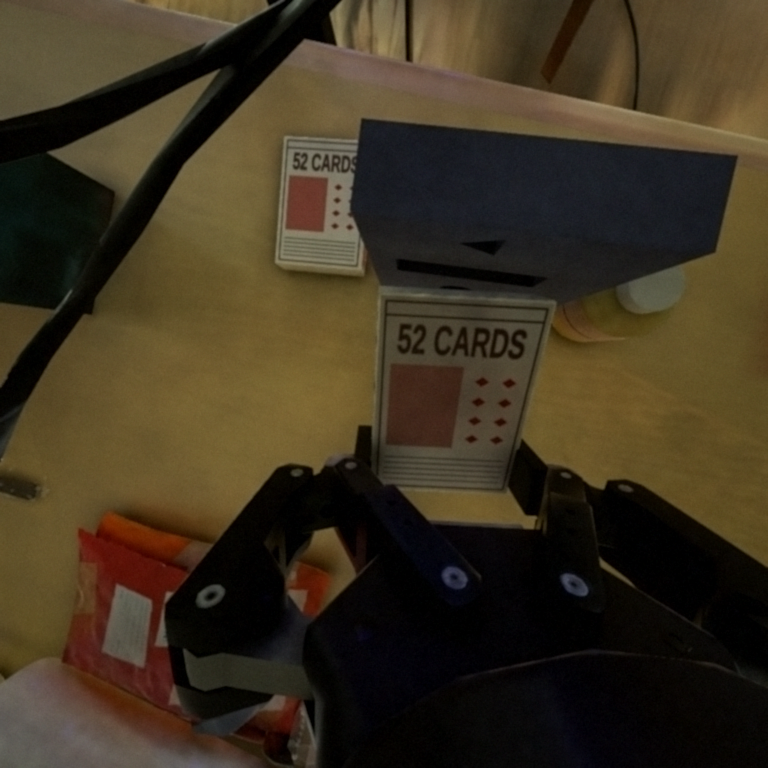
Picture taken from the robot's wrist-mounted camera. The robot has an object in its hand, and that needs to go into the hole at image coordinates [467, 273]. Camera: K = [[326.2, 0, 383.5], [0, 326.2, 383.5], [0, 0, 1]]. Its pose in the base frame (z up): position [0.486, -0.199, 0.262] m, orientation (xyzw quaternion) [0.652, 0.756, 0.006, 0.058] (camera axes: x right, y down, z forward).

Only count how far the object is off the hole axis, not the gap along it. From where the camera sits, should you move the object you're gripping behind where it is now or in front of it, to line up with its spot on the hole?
Behind

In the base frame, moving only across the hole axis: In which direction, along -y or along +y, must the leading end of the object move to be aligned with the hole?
+y

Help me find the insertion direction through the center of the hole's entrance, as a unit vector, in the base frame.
[-1.00, 0.00, 0.00]

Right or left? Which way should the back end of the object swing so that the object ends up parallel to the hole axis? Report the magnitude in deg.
1 degree left

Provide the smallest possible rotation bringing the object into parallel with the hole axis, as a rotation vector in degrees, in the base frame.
[0, -18, -4]

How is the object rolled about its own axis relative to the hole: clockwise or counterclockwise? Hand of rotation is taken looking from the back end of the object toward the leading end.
Clockwise

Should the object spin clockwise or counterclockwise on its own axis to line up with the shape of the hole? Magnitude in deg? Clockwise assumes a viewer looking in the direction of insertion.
6 degrees counterclockwise

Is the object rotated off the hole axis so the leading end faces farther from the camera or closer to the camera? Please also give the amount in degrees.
19 degrees closer

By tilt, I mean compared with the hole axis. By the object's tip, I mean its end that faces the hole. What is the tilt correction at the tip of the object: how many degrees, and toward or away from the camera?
19° away from the camera

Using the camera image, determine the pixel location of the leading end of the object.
[463, 292]

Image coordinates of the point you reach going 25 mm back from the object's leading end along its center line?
[454, 354]

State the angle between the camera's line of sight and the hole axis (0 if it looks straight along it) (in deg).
75

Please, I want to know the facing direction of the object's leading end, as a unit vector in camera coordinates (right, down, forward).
[0.05, -0.91, -0.40]

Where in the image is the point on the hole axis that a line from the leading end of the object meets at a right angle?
[462, 305]

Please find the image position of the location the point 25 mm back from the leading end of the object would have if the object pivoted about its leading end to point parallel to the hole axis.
[452, 357]

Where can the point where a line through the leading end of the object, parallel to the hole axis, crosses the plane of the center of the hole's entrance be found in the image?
[469, 254]
